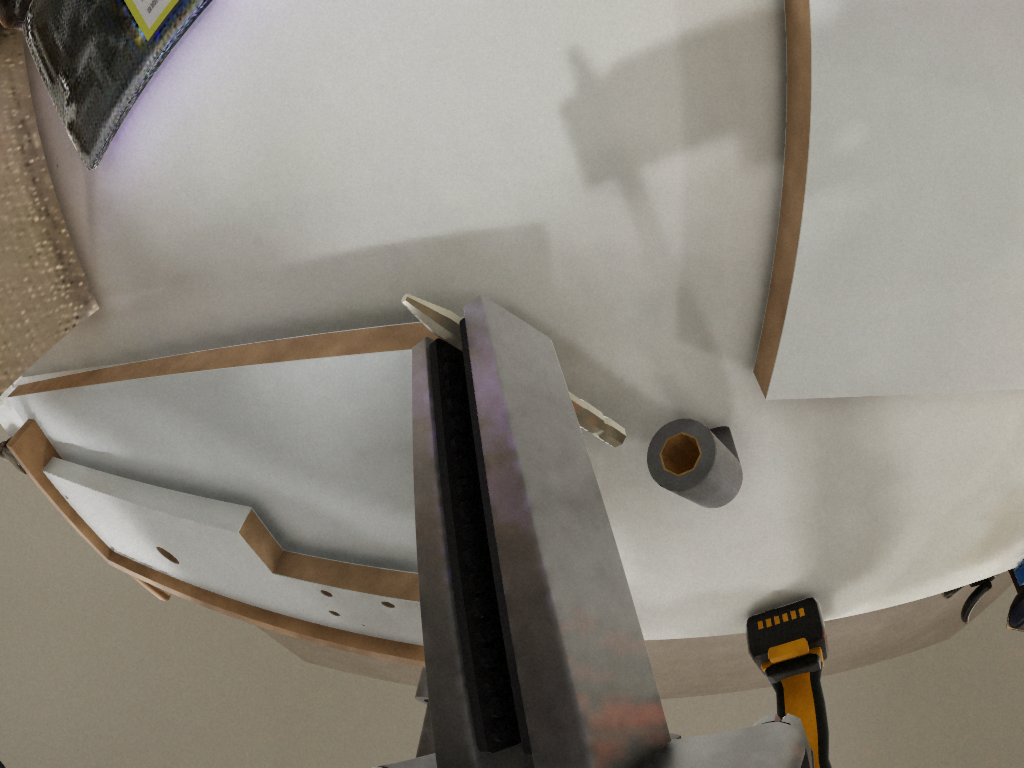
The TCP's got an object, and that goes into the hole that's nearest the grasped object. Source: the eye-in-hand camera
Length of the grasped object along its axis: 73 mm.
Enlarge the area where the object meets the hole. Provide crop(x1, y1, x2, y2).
crop(540, 370, 720, 550)
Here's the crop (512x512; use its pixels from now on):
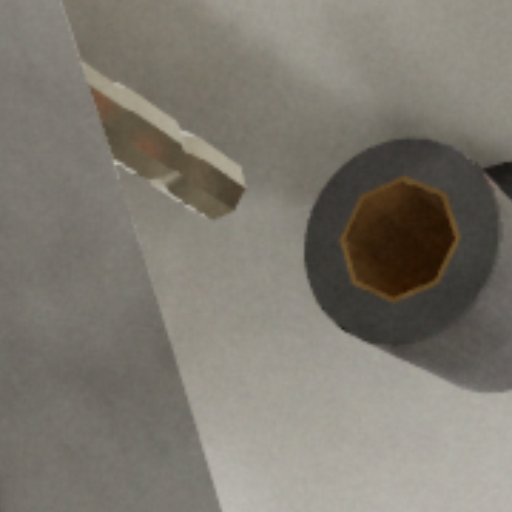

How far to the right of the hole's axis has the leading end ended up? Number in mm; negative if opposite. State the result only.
-13.4

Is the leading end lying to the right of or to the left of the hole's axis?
left

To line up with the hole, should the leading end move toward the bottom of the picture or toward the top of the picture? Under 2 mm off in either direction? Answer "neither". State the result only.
down

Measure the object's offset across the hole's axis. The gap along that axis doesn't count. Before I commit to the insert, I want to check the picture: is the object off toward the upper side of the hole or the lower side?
It's off toward the upper side in the picture.

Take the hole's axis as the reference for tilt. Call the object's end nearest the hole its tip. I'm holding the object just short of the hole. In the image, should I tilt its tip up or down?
Up

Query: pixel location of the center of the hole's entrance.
[399, 238]

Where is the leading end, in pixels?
[218, 189]

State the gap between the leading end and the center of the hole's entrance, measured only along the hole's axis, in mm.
14.3 mm

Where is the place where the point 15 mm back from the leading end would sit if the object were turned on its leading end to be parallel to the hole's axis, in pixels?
[142, 144]

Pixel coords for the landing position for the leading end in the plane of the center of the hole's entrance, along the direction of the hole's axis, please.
[277, 225]
